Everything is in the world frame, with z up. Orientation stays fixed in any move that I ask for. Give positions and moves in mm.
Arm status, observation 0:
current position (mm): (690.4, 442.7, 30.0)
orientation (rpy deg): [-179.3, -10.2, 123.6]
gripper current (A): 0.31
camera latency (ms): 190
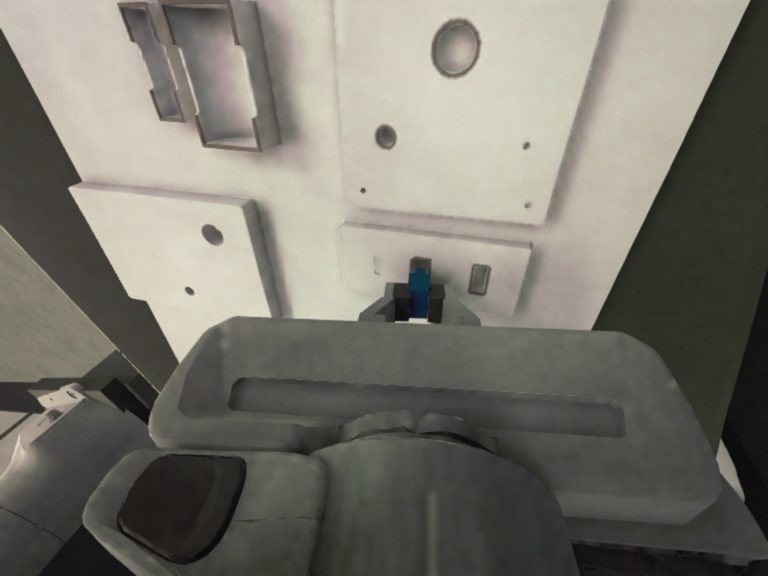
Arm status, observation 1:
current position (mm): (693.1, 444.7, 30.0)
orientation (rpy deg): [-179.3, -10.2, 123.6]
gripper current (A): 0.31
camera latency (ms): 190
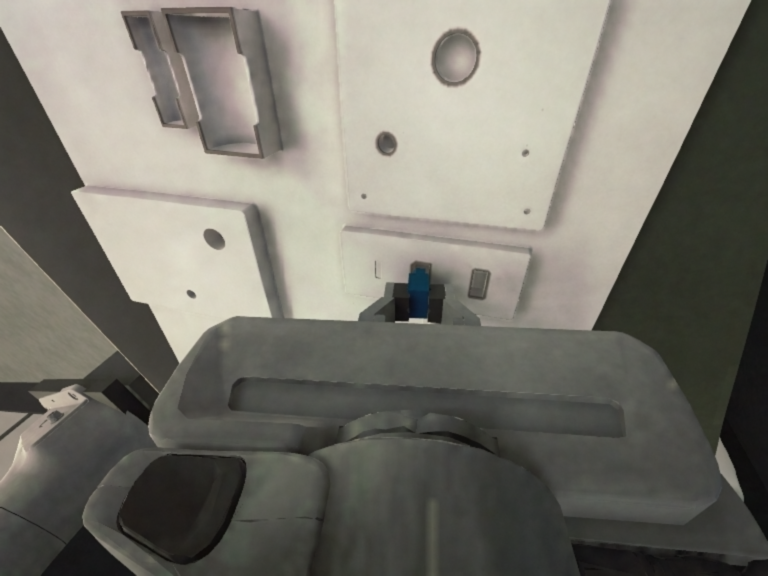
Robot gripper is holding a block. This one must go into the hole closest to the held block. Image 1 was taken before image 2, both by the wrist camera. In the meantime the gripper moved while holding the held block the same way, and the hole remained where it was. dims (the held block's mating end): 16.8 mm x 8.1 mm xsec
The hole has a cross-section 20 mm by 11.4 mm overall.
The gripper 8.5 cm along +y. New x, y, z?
(693.1, 529.7, 30.0)
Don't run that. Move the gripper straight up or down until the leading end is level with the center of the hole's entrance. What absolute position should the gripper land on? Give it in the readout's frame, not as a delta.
(693.1, 444.7, 26.5)
